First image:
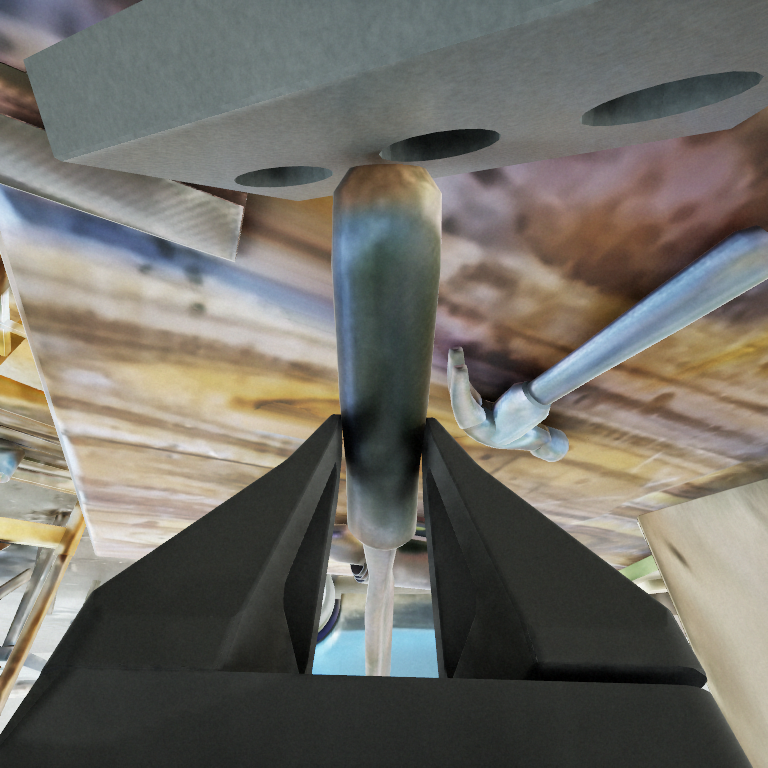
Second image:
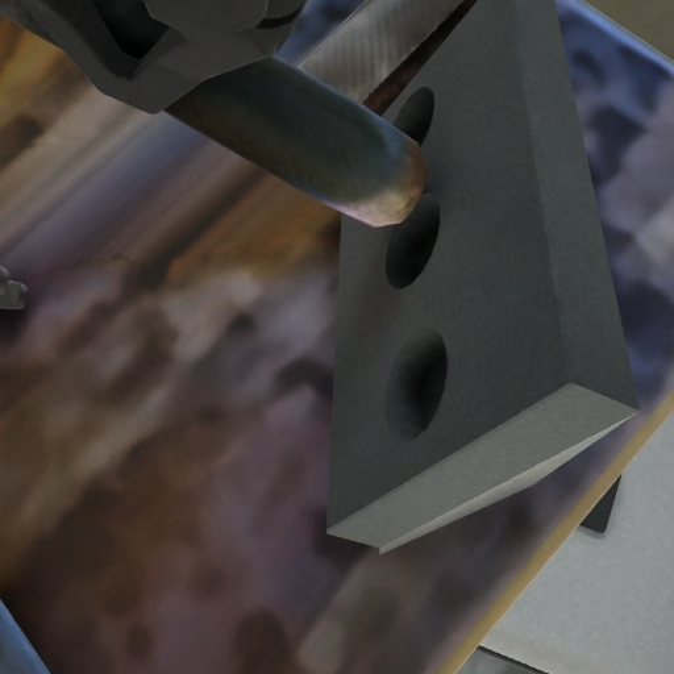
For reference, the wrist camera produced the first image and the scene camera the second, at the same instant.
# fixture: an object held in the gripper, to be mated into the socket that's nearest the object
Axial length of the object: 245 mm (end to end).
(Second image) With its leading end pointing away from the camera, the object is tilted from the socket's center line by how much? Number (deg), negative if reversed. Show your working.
Leading end at [409, 193]
50 mm back along its center line: [239, 95]
If it were straight, that would be at [236, 108]
The difference has a component of 3.9 px away from the camera
At about 0.84 px/mm, that's 3.9 / 0.84 = 4.6 mm
Its rear end leans asin(4.6 / 50) = 5° that way, so its leading end points towards the camera
=> -5

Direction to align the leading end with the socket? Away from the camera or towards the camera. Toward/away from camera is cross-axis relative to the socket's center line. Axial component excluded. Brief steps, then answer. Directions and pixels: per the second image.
The second image: leading end at [409, 193], socket at [411, 240]
The first image: leading end at [387, 170], socket at [438, 147]
Let g be the gap along the axis, d the offset away from the second image's camera, and s the offset downward in the second image
s ≈ -10.7 mm
In the second image it looks 5.7 mm out along the axis: 0.9 g + 0.44 d + 0.01 s = 5.7
In the first image it looks -12.2 mm across the axis (right is positive): -0.6 d + 0.8 s = -12.2
Solving: g = 3.5 mm, d = 6.1 mm
=> towards

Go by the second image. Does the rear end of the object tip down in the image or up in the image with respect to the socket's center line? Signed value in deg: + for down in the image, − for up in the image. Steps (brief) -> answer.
Leading end at [409, 193]
50 mm back along its center line: [239, 95]
If it were straight, that would be at [236, 108]
The difference has a component of 13.7 px up in the image
At about 4.29 px/mm, that's 13.7 / 4.29 = 3.2 mm
Its rear end leans asin(3.2 / 50) = 4° that way, so its leading end points down in the image
=> -4

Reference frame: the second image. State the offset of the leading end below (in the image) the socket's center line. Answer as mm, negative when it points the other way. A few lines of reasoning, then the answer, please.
Leading end at [409, 193], socket at [411, 240]
Gap along the axis ≈ 3.6 mm
Pushed straight in, it lands at [420, 198]
Its miss has a component of 41.8 px up in the image
Scale that way ≈ 3.89 px/mm
Offset = 41.8 / 3.89 = 10.7 mm
=> -10.7
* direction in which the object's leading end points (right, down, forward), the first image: [0.01, -0.93, -0.37]
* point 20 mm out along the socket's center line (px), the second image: [346, 210]
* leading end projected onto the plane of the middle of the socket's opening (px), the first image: [385, 152]

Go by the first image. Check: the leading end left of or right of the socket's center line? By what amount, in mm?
12.2 mm left

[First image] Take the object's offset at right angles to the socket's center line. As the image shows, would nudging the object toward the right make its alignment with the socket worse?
No

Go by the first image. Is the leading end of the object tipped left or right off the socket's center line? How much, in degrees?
6° right

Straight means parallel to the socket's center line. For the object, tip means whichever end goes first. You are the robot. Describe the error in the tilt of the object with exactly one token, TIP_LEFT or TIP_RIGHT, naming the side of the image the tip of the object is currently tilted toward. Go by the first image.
TIP_RIGHT

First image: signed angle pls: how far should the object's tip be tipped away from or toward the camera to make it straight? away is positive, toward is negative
+2°

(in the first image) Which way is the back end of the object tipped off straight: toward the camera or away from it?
The back end is tipped away from the camera.
